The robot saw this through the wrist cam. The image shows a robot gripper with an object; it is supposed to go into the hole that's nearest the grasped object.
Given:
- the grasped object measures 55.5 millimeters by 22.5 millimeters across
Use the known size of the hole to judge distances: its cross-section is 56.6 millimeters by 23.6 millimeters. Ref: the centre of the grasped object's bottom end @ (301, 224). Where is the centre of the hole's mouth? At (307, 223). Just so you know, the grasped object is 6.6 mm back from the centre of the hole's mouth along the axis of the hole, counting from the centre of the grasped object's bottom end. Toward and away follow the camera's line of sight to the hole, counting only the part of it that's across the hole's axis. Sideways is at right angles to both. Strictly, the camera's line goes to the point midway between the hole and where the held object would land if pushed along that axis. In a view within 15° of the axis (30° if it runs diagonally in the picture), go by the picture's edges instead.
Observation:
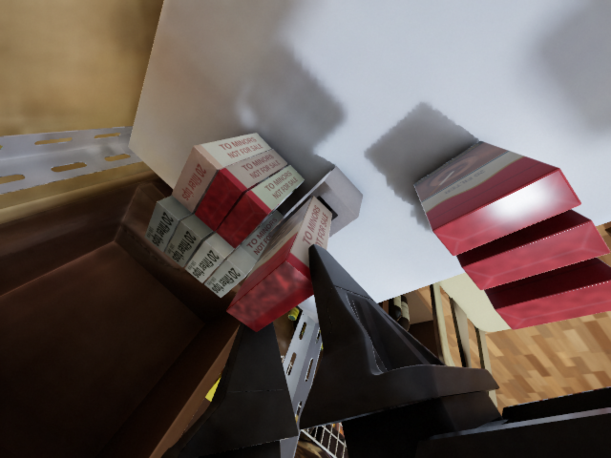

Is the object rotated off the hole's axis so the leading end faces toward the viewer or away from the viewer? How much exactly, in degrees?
6.0° away

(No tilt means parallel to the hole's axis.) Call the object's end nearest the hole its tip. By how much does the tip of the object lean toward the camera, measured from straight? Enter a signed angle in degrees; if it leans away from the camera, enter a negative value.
-6.0°

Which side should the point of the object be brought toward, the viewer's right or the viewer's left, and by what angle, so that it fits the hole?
The viewer's right, 5.8°

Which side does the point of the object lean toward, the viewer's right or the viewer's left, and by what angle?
The viewer's left, 5.8°
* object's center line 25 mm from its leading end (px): (295, 239)
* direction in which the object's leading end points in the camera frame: [0.17, -0.47, 0.86]
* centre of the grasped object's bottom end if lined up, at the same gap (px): (304, 227)
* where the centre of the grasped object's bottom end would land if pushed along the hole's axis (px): (303, 221)
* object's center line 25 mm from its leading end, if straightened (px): (290, 239)
